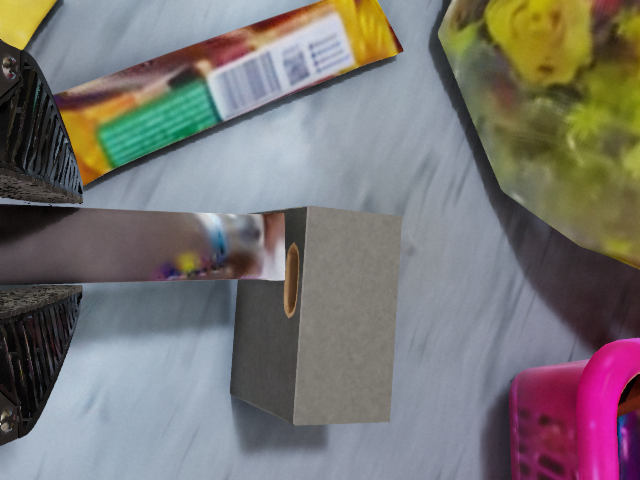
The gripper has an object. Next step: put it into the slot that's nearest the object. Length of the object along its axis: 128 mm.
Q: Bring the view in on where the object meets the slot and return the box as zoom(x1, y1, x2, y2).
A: zoom(120, 80, 460, 420)
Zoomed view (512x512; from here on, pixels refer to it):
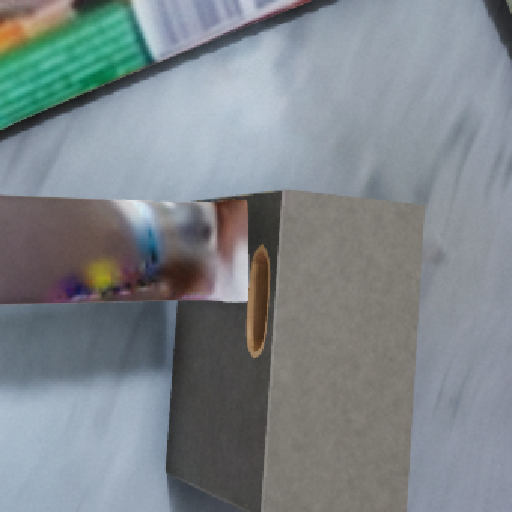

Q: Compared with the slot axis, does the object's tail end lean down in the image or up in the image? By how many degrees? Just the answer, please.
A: Down, 4 degrees

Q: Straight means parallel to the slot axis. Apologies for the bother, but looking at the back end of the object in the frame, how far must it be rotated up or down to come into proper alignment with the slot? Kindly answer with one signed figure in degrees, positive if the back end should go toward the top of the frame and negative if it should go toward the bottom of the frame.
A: +4°

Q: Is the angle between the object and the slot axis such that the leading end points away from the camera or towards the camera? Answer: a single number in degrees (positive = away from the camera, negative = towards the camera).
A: 12

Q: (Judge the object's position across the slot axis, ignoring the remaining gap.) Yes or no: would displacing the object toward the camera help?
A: No
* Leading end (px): [248, 251]
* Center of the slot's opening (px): [258, 301]
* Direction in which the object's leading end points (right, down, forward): [0.77, 0.01, 0.64]
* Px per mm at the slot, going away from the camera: 1.9
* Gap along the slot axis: 6.7 mm
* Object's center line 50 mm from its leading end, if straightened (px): [19, 231]
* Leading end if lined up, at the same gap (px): [230, 299]
